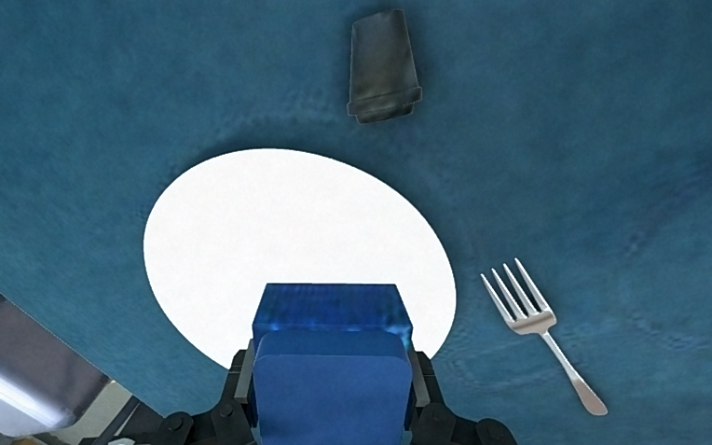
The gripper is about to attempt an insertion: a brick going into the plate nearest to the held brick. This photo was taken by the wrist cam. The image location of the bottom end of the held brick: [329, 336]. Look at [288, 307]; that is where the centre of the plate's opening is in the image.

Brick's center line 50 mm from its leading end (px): [330, 406]
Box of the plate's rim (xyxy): [149, 158, 448, 393]
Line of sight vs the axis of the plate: 46 degrees
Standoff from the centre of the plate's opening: 37.0 mm
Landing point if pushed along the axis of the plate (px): [339, 293]
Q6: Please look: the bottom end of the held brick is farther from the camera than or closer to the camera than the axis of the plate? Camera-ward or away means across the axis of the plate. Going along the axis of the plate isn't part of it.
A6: Closer
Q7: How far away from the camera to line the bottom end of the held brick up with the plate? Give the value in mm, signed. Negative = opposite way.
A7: 26.0
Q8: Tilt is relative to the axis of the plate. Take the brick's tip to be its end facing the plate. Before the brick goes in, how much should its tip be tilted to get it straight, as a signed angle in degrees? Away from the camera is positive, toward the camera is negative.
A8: -15°
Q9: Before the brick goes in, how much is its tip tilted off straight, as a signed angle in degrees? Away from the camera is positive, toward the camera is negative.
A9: +15°
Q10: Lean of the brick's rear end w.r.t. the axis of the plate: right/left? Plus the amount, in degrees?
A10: Right, 6 degrees
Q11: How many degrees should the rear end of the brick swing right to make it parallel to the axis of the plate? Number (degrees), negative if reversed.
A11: -6
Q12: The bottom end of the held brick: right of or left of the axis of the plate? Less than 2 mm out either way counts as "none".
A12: Right
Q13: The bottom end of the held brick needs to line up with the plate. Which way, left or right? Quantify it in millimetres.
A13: Left, 28.6 mm
